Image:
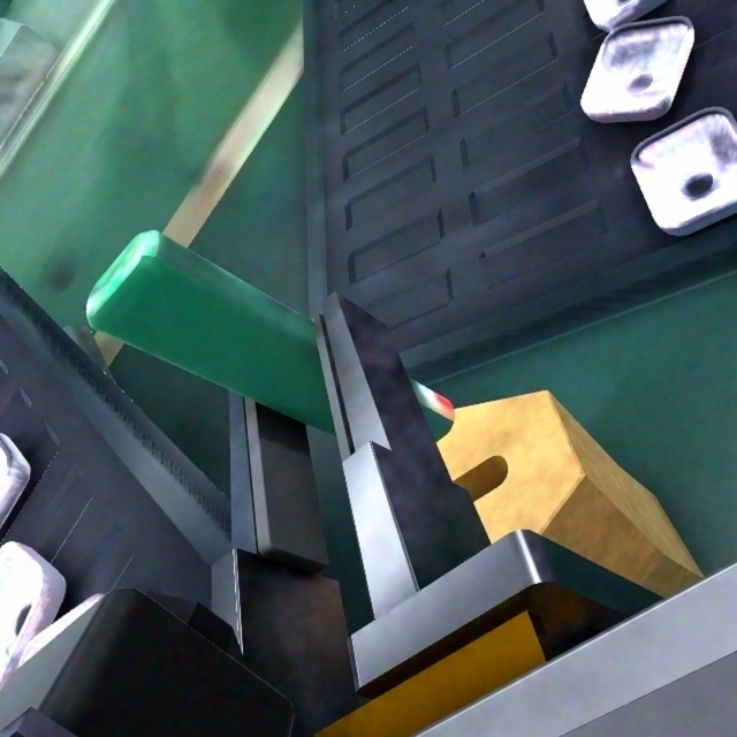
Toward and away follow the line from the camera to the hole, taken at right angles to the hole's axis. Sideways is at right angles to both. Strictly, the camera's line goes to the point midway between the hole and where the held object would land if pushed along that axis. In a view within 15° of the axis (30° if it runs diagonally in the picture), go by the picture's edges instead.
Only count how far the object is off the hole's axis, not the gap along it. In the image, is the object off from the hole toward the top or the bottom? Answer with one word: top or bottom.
top
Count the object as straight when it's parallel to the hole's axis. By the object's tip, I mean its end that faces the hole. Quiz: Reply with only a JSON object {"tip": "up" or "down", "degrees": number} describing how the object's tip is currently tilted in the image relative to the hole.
{"tip": "up", "degrees": 10}
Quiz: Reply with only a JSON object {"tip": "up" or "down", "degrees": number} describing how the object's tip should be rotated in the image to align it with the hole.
{"tip": "down", "degrees": 10}
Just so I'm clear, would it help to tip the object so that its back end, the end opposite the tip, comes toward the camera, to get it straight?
No
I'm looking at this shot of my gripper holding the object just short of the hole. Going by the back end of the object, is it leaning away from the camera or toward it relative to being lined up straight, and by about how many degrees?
Toward the camera, 12°
